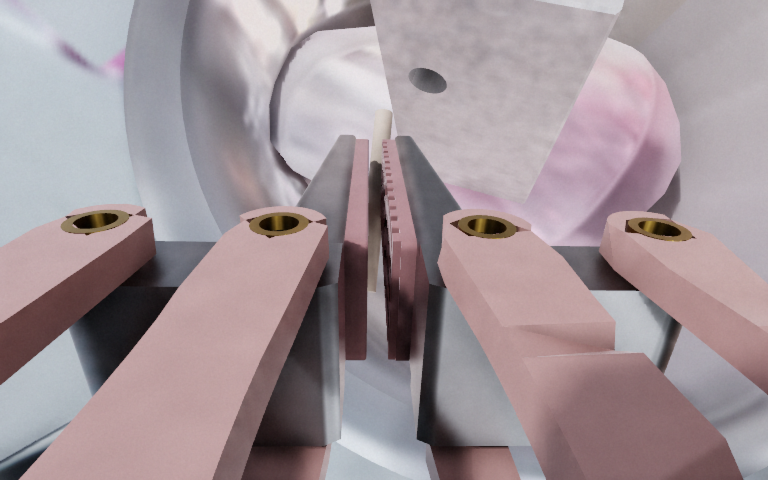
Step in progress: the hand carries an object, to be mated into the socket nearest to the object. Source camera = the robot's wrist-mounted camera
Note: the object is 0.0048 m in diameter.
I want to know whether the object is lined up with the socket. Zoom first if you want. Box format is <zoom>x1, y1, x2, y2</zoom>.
<zoom>280, 40, 490, 250</zoom>
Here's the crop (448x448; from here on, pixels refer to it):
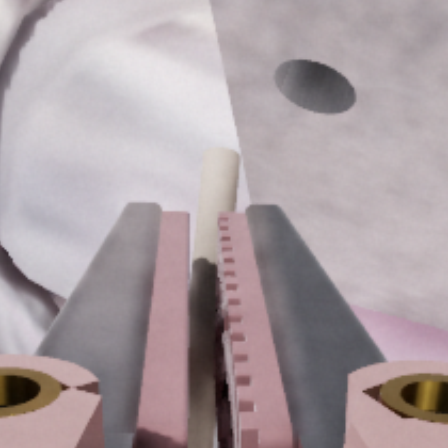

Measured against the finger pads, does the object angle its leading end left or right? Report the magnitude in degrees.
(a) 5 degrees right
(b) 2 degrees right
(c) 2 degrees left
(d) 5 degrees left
a

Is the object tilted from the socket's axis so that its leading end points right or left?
Left

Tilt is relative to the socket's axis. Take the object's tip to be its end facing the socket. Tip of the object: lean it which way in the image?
Right

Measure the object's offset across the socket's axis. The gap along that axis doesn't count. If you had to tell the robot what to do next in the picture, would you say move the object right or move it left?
I'd say move it right.

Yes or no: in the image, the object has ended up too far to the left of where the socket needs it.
Yes

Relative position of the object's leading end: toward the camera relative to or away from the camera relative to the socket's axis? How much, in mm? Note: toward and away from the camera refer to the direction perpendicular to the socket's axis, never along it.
Away, 10.0 mm

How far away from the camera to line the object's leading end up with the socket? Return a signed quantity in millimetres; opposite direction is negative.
-10.0

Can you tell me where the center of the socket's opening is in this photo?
(314, 87)

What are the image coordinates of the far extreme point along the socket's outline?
(305, 109)

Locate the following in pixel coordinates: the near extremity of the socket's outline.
(324, 64)

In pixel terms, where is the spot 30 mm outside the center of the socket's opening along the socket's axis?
(231, 315)

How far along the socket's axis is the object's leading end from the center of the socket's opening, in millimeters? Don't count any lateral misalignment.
7.5 mm

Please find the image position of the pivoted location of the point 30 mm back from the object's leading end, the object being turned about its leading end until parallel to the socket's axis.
(138, 372)

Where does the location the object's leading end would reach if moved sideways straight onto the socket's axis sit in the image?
(294, 142)

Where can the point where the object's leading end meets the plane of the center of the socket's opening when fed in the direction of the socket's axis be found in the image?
(241, 105)
